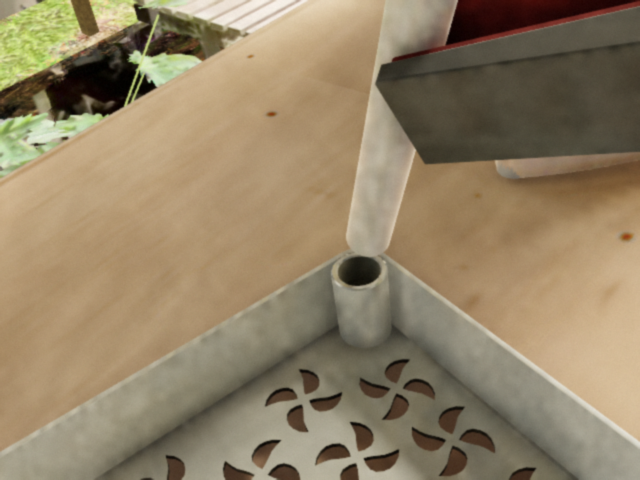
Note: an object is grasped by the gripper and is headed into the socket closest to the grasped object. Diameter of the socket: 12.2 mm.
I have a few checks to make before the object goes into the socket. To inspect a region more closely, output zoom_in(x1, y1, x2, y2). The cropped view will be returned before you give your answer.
zoom_in(220, 60, 470, 310)
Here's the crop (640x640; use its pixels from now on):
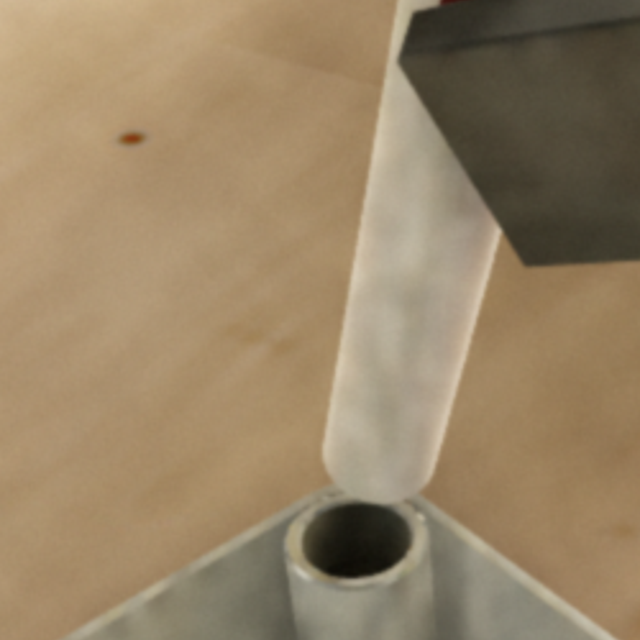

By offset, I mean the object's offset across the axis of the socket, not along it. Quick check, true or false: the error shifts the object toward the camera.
False

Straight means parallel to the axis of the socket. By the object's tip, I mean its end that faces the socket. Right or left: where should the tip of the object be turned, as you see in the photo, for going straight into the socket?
right

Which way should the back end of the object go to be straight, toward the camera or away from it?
Away from the camera, by 21°.

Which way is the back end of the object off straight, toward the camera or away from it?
Toward the camera, by 21°.
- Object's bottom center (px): [378, 456]
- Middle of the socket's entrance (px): [355, 537]
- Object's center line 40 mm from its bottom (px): [428, 232]
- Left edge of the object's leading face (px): [322, 457]
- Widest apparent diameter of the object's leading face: 112 px
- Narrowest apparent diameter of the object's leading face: 96 px
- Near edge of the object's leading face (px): [380, 505]
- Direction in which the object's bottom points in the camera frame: [-0.05, 0.49, 0.87]
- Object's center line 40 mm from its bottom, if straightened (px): [348, 131]
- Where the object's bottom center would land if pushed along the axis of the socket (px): [385, 526]
